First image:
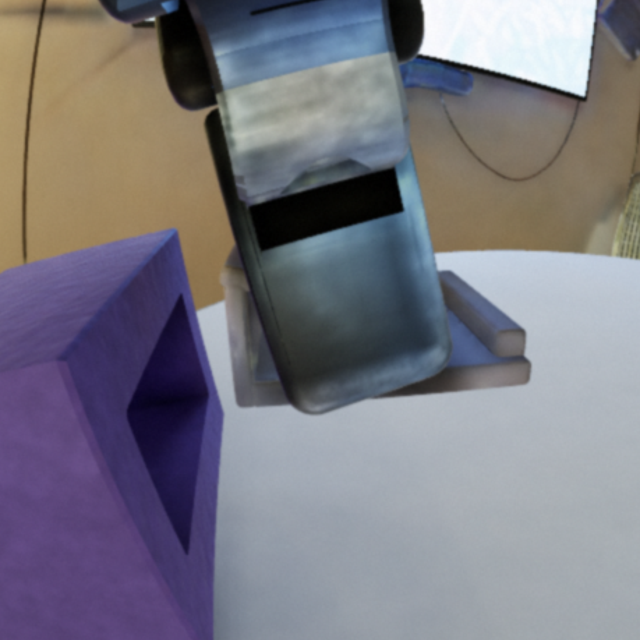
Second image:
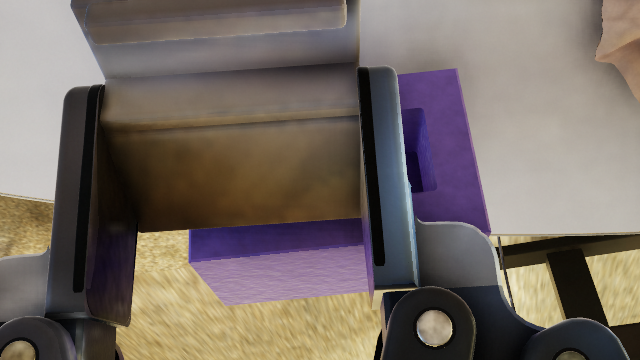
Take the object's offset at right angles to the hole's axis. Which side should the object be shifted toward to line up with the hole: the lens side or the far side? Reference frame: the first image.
the lens side
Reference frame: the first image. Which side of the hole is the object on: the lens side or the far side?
the far side
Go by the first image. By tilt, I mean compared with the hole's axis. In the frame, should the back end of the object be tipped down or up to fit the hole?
up
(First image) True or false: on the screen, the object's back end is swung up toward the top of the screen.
False
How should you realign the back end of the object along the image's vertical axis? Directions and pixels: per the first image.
Tilt it up
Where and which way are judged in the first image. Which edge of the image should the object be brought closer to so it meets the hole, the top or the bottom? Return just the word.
bottom
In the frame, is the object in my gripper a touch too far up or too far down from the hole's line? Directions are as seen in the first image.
up
